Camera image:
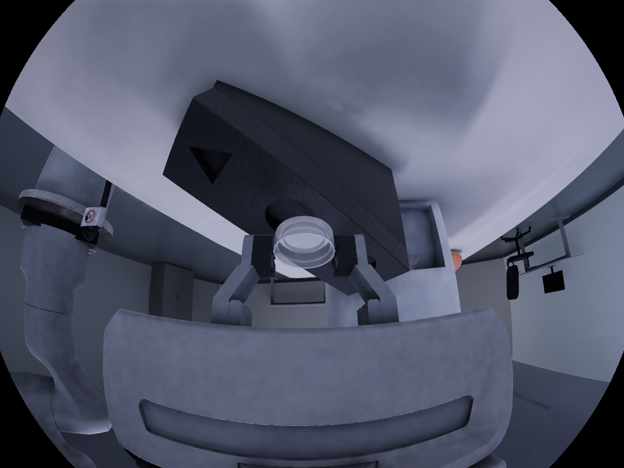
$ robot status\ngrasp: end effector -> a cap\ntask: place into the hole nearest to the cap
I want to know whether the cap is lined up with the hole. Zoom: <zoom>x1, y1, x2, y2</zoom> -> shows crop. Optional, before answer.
<zoom>220, 140, 400, 320</zoom>
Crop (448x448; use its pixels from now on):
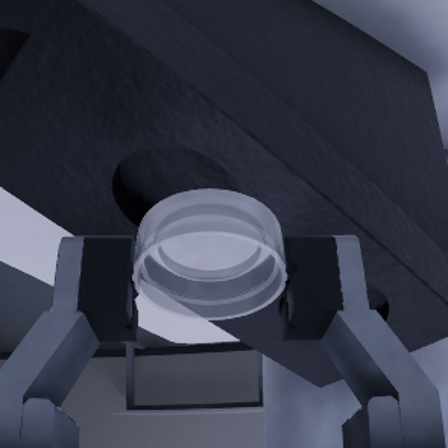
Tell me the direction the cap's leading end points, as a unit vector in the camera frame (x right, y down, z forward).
[-0.02, -0.77, 0.63]
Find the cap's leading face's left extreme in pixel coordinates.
(138,227)
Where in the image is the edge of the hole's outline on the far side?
(165,239)
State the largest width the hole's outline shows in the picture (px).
132
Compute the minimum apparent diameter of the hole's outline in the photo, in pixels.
93
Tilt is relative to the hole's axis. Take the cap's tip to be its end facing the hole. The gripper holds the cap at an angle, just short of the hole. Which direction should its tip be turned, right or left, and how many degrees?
Right, 10.4 degrees
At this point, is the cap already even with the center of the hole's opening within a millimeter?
No
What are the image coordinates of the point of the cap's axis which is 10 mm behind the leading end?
(209,273)
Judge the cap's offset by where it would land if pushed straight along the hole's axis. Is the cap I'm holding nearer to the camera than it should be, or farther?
It's nearer than it should be.
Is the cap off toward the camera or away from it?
toward
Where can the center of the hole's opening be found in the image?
(175,197)
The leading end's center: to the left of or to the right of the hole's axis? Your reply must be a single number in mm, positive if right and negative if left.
10
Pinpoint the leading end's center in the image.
(209,236)
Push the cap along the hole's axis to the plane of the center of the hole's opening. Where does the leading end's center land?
(220,188)
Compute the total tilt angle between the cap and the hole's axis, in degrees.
10.6
